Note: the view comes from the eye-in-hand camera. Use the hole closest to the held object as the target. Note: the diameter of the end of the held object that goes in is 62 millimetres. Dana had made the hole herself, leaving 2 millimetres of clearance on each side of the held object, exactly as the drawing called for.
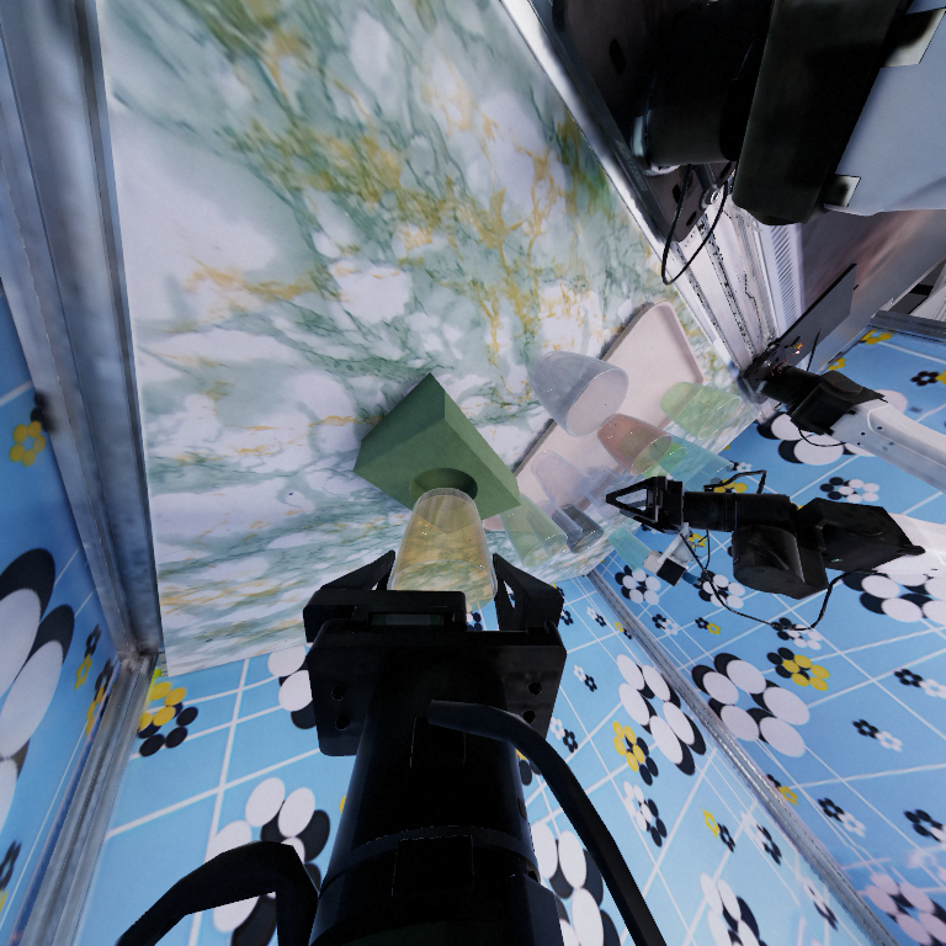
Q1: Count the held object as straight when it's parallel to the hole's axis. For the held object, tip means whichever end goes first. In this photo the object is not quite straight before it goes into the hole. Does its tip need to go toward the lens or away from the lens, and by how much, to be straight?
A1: Toward the lens, 11°

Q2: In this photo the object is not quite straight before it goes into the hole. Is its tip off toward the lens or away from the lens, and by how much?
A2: Away from the lens, 11°

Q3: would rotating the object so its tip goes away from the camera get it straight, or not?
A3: no

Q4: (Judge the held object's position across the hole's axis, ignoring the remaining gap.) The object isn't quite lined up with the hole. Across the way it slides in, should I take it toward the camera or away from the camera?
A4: away

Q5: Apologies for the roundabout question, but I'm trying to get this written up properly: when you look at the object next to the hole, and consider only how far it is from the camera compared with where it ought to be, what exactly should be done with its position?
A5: Move it farther from the camera

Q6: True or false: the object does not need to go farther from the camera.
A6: False
